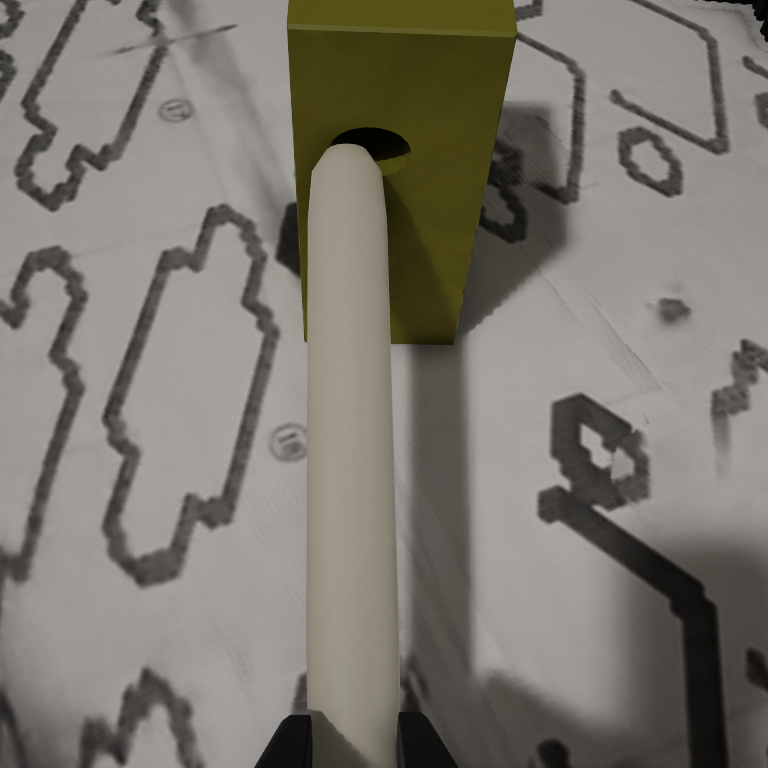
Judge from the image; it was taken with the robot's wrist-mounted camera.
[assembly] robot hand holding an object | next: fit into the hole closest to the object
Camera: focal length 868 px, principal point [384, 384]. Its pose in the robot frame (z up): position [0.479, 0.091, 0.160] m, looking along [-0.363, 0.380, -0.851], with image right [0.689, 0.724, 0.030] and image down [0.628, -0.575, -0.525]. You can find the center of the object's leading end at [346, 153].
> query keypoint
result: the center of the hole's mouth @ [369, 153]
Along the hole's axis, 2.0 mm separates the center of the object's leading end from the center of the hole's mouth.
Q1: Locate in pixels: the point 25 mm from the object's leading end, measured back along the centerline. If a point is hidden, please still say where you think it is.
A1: [348, 290]
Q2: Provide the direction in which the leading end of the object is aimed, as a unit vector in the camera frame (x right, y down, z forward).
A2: [-0.03, -0.92, 0.38]
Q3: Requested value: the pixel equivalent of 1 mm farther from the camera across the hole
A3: 4.6
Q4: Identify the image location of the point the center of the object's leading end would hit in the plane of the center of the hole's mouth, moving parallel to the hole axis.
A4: [346, 144]
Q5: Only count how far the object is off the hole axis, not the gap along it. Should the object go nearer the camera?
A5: No
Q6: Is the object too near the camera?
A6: Yes
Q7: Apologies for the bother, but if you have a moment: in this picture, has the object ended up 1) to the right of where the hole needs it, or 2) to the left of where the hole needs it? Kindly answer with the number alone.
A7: 2
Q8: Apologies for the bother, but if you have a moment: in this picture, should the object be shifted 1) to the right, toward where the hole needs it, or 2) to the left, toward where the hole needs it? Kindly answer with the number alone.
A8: 1
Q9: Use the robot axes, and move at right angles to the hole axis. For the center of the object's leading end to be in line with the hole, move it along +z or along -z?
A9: -z
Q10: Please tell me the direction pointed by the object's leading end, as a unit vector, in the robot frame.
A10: [-0.74, 0.66, 0.16]
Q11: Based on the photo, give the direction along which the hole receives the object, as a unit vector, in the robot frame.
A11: [-0.73, 0.68, 0.00]
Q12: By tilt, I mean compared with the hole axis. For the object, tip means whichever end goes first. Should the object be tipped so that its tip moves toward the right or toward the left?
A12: Its tip should move toward the right.
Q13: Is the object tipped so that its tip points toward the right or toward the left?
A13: Its tip points toward the left.
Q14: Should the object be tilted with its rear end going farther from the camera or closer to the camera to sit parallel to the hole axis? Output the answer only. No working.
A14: closer
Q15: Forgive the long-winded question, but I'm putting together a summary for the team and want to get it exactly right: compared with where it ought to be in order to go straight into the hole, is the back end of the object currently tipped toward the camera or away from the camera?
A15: Away
